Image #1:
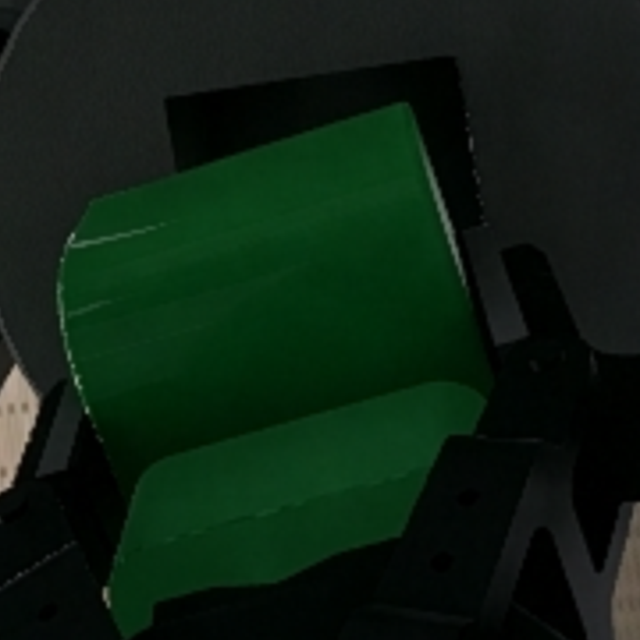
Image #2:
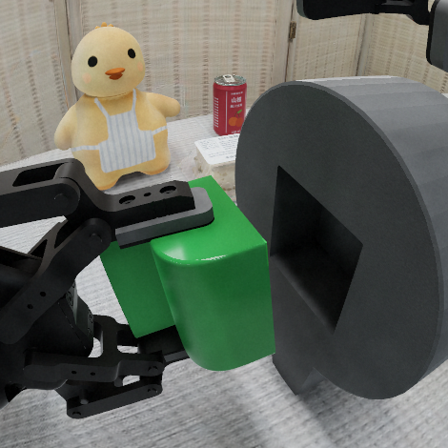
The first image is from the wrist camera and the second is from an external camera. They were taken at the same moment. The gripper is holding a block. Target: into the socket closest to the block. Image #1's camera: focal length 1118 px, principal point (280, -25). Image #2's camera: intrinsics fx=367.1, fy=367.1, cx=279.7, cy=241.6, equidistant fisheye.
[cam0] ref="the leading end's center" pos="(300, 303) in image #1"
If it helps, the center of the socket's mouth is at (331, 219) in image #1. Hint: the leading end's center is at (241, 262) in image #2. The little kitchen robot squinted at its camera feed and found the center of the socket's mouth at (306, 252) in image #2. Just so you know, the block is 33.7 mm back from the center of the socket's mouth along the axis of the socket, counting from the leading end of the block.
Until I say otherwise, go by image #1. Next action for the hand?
Tilt the block's rear end 5° to the left and 2° nearer to the camera, pivoting on its leading end. Twist it 9° clockwise, as seen from its rear end. Shift the block 2.0 mm to the right and 5.7 mm nearer to the camera. Then push it straight in.
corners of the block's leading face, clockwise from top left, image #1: (86, 201), (408, 99), (512, 403), (200, 491)
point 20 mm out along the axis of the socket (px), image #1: (324, 252)
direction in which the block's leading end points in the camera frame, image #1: [0.05, -0.17, 0.98]
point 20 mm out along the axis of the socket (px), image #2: (271, 265)
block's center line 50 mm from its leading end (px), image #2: (136, 298)
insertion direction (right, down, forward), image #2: [0.85, -0.30, 0.43]
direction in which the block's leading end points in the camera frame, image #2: [0.89, -0.30, 0.35]
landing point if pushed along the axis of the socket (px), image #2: (302, 240)
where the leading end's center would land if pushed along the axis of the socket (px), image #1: (316, 241)
